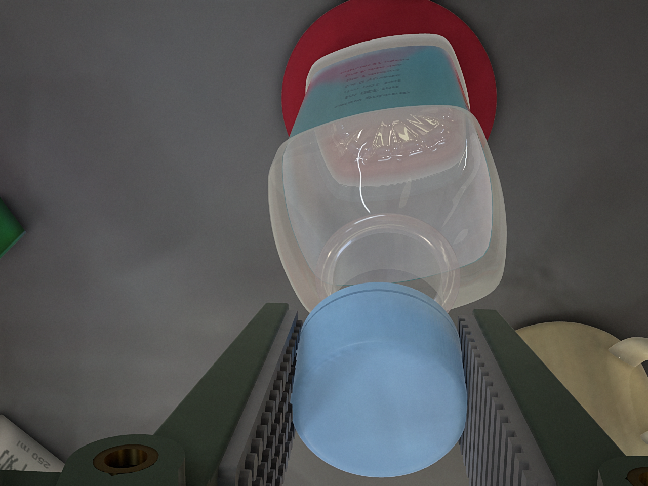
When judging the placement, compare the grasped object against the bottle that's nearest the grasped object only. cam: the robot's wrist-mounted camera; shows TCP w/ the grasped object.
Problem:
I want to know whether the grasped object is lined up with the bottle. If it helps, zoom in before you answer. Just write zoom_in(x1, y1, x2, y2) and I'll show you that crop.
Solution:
zoom_in(160, 126, 520, 486)
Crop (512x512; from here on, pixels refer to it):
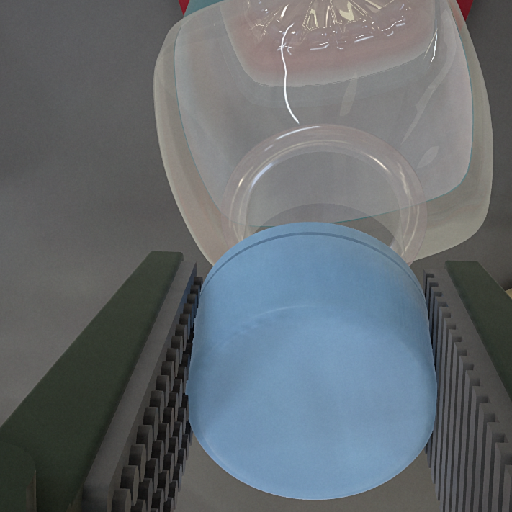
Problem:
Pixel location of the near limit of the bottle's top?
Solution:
(324,125)
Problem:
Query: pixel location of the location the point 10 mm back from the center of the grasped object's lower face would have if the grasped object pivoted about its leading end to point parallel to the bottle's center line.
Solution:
(309,363)
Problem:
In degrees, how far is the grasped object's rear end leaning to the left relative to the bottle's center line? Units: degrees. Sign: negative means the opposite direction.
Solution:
-0.7
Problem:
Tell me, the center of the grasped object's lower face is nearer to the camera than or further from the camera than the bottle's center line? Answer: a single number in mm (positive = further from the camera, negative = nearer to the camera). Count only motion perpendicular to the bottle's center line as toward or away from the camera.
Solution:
-1.7
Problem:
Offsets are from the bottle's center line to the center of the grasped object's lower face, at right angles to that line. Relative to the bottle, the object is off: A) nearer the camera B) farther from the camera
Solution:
A
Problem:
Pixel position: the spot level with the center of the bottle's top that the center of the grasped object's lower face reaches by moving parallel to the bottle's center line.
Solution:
(313,211)
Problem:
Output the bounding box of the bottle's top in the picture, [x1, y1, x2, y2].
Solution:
[220, 126, 427, 306]
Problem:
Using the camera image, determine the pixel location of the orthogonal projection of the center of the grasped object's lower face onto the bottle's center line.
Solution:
(322,329)
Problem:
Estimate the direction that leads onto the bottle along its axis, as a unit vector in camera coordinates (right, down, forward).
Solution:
[0.08, -0.45, 0.89]
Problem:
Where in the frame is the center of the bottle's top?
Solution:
(323,220)
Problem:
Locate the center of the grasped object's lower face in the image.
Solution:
(311,319)
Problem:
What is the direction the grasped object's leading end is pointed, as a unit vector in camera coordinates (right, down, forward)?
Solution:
[0.07, -0.47, 0.88]
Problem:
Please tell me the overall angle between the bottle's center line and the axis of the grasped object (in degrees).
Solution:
1.4
